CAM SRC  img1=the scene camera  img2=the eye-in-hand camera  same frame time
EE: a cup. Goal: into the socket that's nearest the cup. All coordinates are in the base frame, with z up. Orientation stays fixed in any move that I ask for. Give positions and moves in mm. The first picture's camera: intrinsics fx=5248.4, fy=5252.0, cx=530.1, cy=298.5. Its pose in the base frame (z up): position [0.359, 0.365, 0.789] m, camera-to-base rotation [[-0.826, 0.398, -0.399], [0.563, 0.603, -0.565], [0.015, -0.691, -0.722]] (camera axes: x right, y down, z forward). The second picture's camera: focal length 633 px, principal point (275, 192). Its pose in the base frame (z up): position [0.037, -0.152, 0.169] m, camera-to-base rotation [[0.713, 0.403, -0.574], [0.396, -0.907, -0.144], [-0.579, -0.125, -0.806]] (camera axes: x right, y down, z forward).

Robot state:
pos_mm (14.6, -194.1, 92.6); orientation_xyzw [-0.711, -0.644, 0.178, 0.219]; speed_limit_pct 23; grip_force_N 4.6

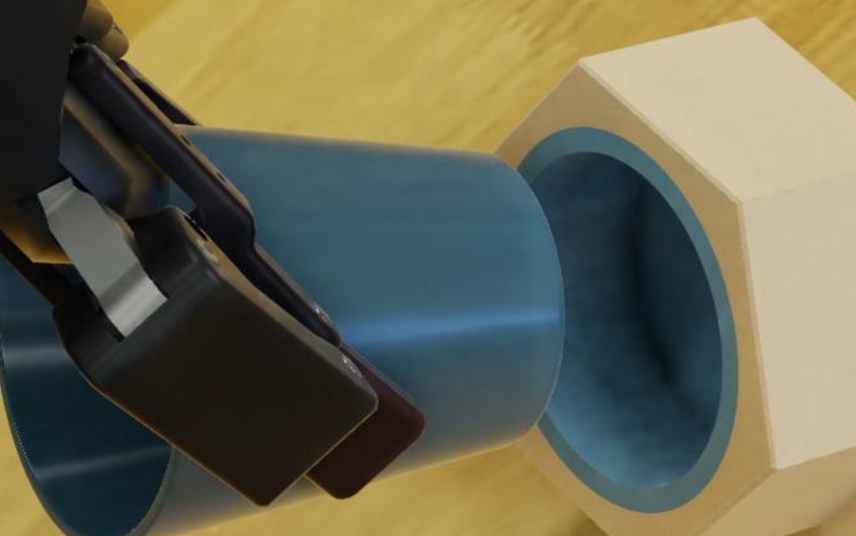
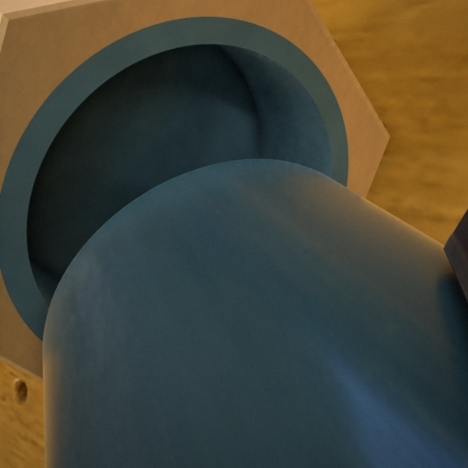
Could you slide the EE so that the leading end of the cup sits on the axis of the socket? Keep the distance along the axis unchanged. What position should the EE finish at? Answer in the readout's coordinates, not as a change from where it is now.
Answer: (16.0, -186.0, 87.0)
